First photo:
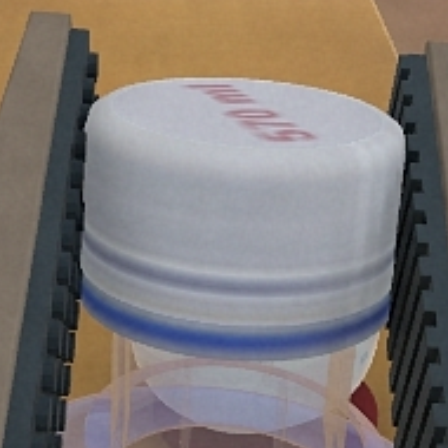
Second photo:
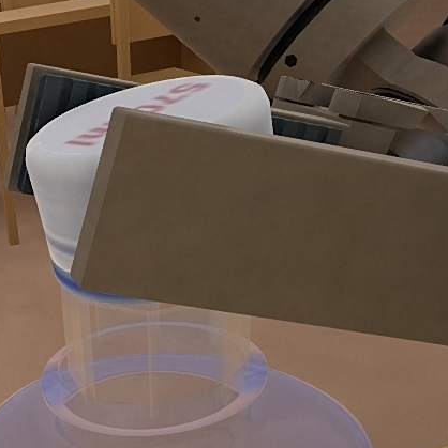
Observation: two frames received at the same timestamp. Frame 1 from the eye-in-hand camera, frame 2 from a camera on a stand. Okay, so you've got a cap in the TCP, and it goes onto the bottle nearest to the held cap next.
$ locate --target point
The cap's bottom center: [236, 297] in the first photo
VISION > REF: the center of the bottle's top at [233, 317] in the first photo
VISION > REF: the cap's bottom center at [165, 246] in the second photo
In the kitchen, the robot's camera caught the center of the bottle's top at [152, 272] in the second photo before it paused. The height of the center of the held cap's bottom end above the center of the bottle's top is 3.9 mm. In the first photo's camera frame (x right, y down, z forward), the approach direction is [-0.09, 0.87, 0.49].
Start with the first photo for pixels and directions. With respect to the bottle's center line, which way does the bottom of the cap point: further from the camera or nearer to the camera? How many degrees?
nearer, 9.4 degrees
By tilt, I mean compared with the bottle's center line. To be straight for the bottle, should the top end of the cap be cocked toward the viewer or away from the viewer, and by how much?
Toward the viewer, 9.4°
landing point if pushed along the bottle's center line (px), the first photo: [234, 327]
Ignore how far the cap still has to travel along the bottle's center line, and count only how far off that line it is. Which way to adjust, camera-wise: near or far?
Far.
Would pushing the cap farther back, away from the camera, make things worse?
No
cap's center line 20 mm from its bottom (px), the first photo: [248, 118]
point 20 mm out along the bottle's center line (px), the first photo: [244, 155]
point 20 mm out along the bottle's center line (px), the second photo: [149, 143]
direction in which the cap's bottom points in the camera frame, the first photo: [-0.09, 0.94, 0.34]
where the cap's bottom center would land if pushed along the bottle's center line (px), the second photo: [165, 270]
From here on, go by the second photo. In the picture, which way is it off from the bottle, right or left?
right
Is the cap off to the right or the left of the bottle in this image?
The right
